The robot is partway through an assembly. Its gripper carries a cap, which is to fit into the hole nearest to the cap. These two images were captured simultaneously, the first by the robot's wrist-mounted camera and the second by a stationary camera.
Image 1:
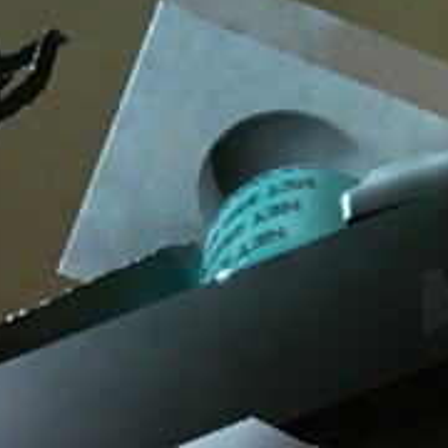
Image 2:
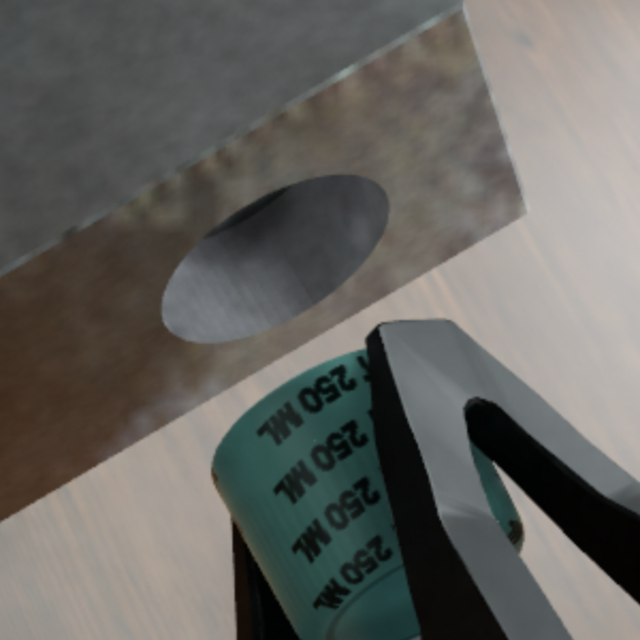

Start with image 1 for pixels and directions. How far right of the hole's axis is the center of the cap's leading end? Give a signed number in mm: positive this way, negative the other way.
5.4

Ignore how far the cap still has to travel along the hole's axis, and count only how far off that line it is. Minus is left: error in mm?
5.4 mm

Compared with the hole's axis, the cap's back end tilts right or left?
Right

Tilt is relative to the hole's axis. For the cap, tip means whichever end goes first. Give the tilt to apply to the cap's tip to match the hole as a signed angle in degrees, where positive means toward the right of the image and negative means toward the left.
+3°
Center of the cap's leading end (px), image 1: (307, 256)
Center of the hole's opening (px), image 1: (286, 195)
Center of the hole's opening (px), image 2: (276, 260)
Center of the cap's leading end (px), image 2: (322, 413)
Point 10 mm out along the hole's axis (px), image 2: (311, 318)
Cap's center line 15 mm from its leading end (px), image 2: (373, 509)
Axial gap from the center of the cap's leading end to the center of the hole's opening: 22.1 mm
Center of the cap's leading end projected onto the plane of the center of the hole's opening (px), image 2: (245, 284)
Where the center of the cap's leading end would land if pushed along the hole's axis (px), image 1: (315, 199)

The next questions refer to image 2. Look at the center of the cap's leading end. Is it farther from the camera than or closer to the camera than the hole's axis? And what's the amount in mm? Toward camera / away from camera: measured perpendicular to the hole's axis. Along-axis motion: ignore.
1.2 mm farther
